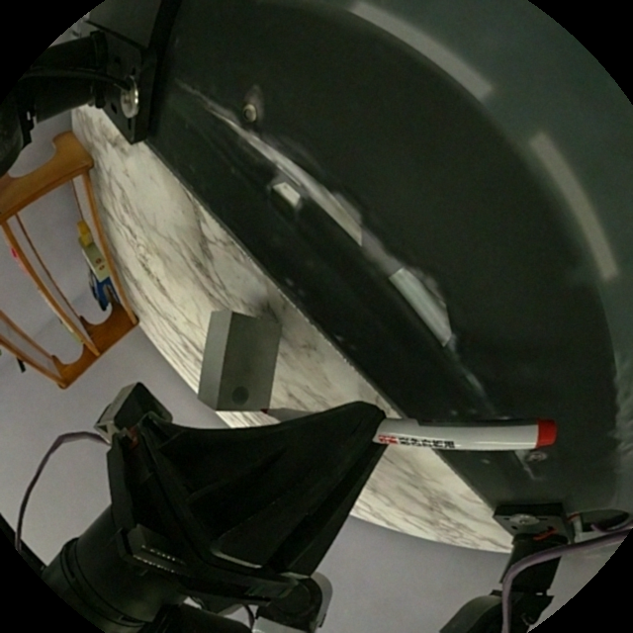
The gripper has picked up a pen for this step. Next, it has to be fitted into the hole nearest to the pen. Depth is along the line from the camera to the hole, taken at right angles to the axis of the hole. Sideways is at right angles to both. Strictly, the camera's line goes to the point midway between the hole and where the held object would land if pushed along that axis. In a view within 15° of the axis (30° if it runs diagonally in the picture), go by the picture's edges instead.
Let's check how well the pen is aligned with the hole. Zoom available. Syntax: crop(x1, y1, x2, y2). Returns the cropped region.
crop(200, 330, 320, 450)
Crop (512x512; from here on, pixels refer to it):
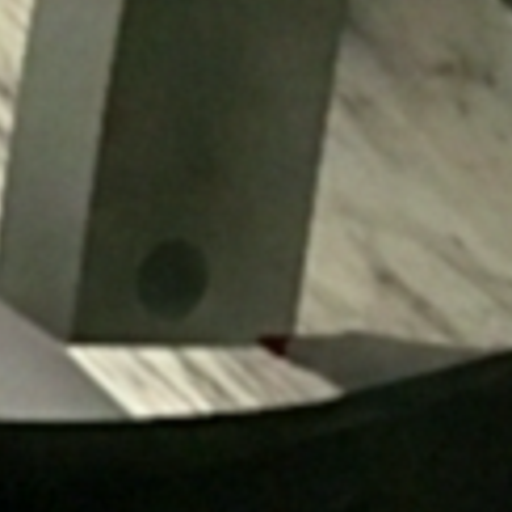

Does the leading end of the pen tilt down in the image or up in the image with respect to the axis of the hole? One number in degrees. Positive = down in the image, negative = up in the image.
9

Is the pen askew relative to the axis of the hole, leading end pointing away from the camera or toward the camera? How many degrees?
Toward, 5 degrees

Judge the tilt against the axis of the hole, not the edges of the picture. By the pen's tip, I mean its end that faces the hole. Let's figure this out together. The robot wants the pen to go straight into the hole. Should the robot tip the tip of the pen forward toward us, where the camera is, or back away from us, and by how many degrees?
Back away from us, 5 degrees.

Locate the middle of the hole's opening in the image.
(173, 279)

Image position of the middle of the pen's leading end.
(259, 341)

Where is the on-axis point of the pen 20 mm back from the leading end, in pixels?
(376, 366)

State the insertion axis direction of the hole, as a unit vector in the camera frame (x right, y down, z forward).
[-0.73, 0.00, 0.68]

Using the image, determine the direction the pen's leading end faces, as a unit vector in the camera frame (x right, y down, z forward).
[-0.83, 0.08, 0.56]

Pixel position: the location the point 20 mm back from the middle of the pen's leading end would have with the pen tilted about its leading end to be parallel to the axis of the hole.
(359, 387)

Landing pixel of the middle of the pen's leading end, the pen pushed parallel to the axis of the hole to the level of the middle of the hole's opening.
(168, 298)
